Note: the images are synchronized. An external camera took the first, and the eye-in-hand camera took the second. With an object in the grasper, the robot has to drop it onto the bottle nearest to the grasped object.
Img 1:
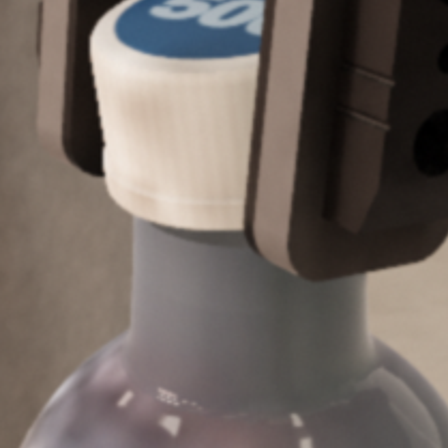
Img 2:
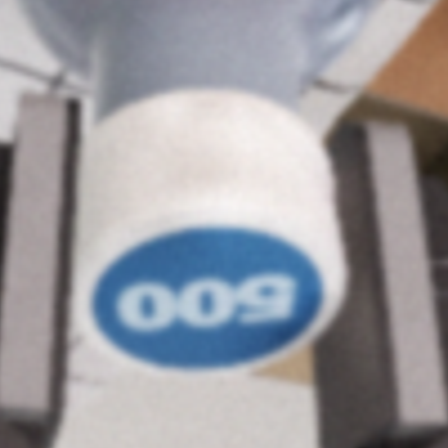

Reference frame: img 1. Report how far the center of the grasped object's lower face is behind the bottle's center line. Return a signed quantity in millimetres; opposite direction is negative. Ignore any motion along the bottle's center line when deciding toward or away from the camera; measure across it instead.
0.4

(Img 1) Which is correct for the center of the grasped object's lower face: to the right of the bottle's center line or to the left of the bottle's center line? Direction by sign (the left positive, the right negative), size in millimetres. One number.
-0.2

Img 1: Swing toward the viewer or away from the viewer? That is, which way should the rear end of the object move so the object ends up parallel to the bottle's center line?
Away

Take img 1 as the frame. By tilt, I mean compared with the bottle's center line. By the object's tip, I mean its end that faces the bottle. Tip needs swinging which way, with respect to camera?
Toward the camera.

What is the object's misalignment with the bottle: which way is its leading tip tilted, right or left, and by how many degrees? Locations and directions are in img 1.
Right, 6.9 degrees

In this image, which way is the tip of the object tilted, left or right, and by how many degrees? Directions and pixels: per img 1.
Right, 6.9 degrees
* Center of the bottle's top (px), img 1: [249, 196]
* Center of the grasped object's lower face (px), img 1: [252, 163]
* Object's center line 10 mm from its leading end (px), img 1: [241, 76]
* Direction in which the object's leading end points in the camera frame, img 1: [0.15, 0.90, 0.40]
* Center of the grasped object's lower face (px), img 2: [196, 188]
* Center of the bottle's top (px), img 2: [196, 161]
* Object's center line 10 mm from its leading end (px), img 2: [203, 253]
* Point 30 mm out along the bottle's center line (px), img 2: [195, 385]
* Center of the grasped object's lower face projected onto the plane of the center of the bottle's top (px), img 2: [196, 163]
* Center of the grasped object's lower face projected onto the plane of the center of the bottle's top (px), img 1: [251, 195]

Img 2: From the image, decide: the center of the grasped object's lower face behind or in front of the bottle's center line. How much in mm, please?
Behind, 0.4 mm
